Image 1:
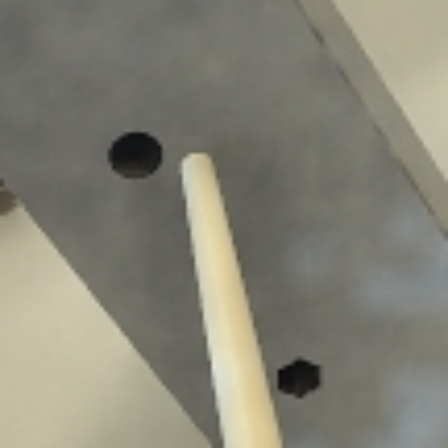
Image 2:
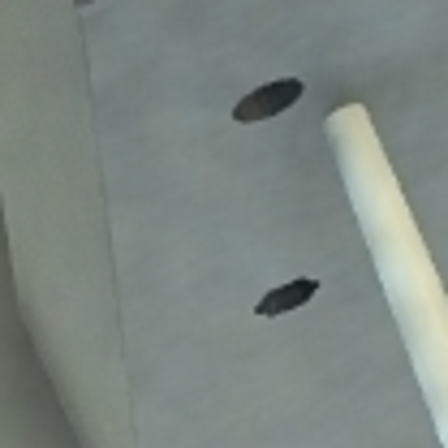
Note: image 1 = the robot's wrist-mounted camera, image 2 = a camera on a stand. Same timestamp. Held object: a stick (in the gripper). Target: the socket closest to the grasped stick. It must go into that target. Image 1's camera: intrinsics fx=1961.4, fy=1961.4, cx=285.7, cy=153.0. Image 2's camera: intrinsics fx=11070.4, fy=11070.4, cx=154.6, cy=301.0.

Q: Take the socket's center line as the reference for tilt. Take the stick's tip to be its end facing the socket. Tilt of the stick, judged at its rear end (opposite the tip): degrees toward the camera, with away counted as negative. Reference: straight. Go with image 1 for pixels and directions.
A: -8°
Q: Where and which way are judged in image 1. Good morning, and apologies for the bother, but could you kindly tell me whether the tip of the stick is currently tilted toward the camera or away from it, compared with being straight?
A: Toward
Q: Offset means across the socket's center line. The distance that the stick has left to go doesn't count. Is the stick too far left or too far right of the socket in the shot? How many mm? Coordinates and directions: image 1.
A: Right, 6.1 mm
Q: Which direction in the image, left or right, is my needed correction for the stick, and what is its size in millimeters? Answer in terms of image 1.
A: Left, 6.1 mm
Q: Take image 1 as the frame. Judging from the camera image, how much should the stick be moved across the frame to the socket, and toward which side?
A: 6.1 mm toward the left
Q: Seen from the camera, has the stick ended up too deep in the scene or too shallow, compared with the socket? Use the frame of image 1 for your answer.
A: Too deep
